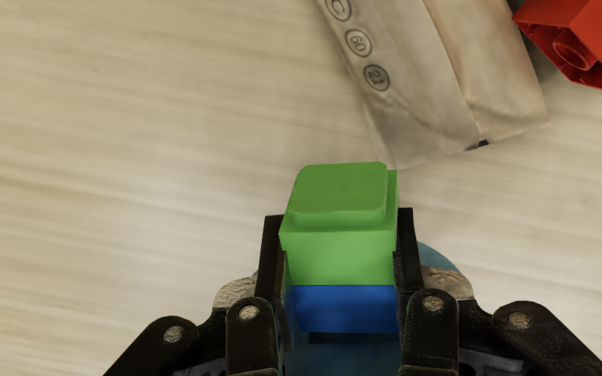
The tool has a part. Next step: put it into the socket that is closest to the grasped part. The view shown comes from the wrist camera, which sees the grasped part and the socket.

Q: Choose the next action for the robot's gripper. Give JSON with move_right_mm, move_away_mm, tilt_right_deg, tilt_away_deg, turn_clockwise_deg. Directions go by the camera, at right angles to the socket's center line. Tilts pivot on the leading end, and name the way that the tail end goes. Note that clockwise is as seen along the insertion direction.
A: {"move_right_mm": -1.6, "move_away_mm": 1.6, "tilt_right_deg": 1, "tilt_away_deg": -2, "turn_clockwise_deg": -4}

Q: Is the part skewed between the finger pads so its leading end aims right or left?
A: Right

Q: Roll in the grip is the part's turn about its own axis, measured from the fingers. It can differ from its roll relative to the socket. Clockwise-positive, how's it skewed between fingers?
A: +6°

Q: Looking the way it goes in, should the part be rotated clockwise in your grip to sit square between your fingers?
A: No

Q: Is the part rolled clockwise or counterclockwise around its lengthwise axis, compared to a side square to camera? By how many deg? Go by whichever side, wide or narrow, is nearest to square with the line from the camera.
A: Clockwise, 10°
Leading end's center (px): [354, 296]
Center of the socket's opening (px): [350, 304]
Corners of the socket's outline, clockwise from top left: [305, 273], [397, 269], [402, 341], [298, 344]
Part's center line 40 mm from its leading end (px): [340, 194]
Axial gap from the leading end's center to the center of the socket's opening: 0.0049 m
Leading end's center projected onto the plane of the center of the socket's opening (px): [355, 307]
